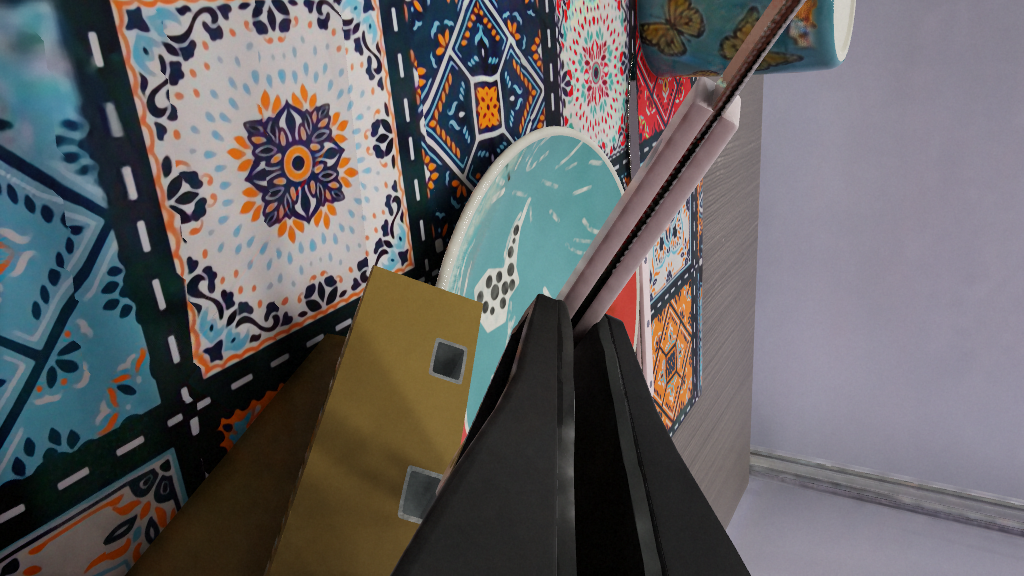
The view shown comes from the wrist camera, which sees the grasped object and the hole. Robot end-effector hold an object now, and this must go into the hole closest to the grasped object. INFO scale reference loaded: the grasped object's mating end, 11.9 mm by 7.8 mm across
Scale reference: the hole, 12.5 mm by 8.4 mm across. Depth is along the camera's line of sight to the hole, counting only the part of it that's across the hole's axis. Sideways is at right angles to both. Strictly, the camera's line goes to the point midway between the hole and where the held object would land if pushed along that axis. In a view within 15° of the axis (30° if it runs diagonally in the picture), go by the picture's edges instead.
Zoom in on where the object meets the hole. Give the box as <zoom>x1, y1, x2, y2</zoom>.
<zoom>390, 440, 520, 570</zoom>
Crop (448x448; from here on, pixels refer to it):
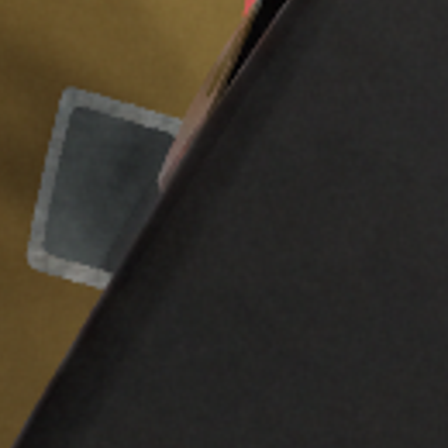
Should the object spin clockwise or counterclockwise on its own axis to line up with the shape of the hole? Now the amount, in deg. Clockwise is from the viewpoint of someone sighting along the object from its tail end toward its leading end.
Counterclockwise, 12 degrees
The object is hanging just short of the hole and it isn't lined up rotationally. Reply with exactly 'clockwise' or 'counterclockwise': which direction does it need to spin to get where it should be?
counterclockwise
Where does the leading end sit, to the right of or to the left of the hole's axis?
Right
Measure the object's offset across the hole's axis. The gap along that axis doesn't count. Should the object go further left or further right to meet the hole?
left
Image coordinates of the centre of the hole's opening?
(111, 192)
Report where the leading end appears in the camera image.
(217, 173)
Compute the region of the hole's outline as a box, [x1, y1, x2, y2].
[39, 103, 179, 285]
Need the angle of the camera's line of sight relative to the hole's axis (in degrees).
35 degrees
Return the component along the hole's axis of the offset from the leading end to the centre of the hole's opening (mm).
6 mm
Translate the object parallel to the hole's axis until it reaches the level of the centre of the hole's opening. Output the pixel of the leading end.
(190, 217)
